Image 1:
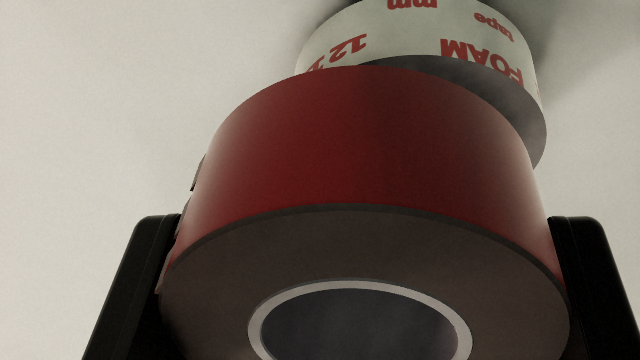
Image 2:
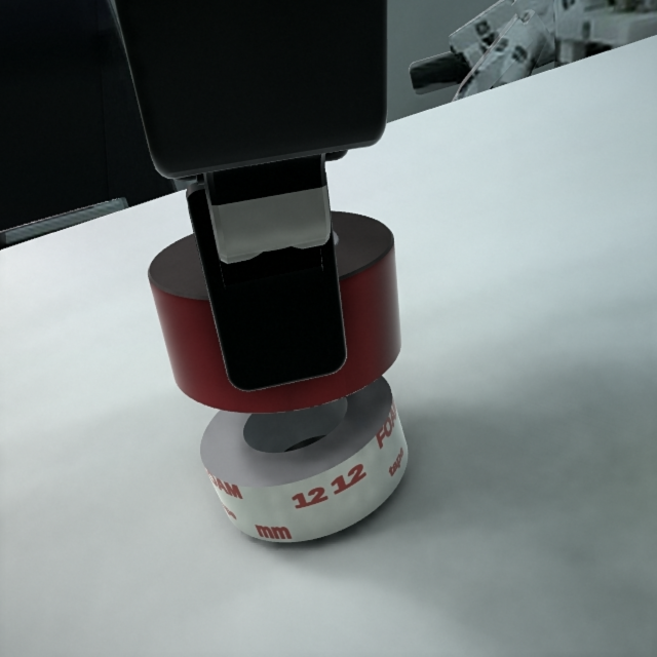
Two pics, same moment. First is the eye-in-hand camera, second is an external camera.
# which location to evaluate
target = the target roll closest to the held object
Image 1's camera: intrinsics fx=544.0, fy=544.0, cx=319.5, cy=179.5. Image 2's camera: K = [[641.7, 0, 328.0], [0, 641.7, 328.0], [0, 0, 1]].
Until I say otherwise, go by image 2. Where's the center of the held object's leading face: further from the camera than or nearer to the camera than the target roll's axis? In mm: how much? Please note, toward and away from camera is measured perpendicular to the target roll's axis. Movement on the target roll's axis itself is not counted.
Further, 8.0 mm
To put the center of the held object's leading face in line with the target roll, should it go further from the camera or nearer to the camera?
Nearer
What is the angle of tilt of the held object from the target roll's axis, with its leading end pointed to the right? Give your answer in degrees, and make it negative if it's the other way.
-9
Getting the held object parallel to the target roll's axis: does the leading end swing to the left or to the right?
Right
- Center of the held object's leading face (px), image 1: (361, 201)
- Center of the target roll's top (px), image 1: (410, 152)
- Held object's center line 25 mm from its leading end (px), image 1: (356, 340)
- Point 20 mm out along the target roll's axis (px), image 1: (412, 250)
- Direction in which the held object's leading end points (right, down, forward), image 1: [0.08, -0.70, 0.70]
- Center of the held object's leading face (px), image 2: (288, 349)
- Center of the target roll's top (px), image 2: (295, 416)
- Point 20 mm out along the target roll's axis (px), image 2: (267, 343)
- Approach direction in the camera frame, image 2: [0.28, 0.86, 0.44]
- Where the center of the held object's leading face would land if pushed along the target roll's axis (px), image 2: (304, 394)
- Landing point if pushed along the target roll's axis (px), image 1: (364, 140)
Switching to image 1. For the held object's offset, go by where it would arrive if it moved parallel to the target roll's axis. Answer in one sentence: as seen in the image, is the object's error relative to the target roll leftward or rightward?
Its error is leftward.
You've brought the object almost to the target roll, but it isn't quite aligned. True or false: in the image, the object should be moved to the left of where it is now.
False
